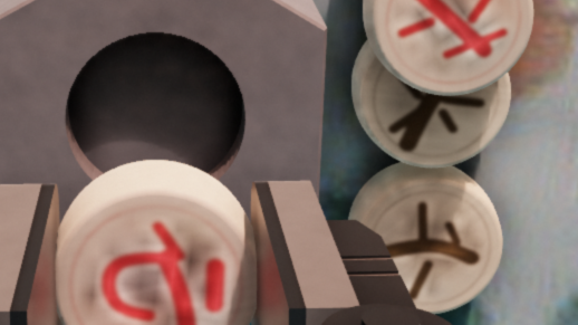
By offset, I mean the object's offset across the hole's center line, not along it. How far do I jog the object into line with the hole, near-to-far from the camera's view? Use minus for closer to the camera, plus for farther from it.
-7.2 mm
